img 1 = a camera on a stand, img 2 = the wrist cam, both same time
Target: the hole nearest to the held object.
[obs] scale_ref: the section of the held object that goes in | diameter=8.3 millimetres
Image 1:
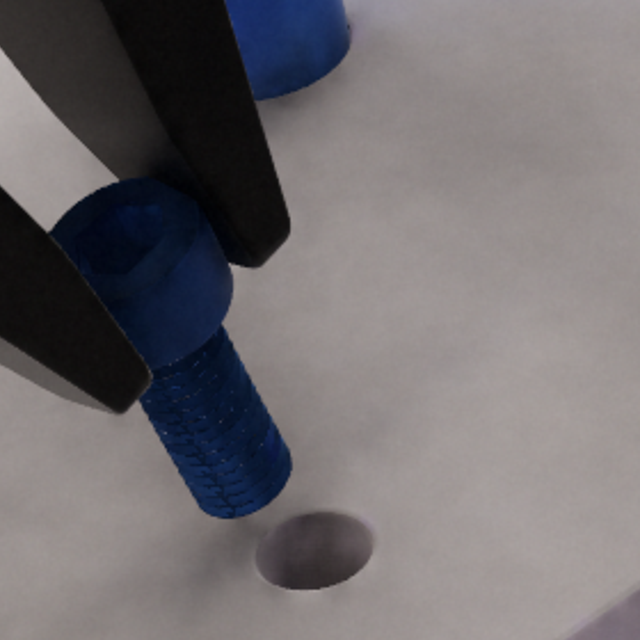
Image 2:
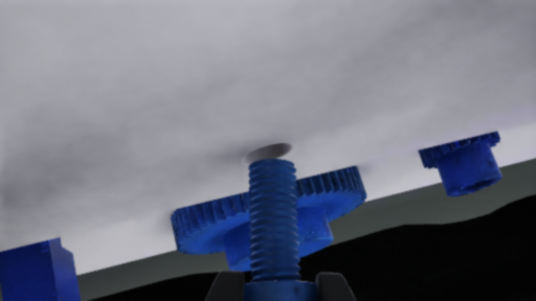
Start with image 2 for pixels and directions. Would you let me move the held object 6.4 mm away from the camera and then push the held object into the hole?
No. Tilt the held object's back end 14° right and 2° away from the camera, pivoting on its leading end. Then make that move, and guide it straight in.
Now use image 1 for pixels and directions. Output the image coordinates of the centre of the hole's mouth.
(313, 549)
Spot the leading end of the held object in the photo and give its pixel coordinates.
(244, 480)
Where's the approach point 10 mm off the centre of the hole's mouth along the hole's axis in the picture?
(293, 448)
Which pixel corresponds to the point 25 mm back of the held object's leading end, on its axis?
(131, 266)
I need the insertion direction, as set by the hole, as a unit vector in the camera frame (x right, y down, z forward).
[0.20, 0.78, 0.59]
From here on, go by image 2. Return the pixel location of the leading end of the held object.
(272, 166)
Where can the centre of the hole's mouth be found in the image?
(267, 154)
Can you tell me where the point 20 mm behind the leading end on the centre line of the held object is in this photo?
(276, 284)
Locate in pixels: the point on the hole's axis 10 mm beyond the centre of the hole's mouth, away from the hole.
(282, 205)
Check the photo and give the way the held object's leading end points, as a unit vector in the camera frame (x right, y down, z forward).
[-0.03, -0.94, 0.33]
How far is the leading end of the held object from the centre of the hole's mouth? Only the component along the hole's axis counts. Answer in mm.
4.2 mm
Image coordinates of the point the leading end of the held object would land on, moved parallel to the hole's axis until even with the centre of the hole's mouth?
(265, 143)
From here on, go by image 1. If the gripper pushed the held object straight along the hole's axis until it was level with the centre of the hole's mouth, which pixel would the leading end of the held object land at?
(253, 522)
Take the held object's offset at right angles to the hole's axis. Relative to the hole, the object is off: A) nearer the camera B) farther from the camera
B
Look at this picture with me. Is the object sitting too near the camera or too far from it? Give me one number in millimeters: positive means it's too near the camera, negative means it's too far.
-4.8 mm
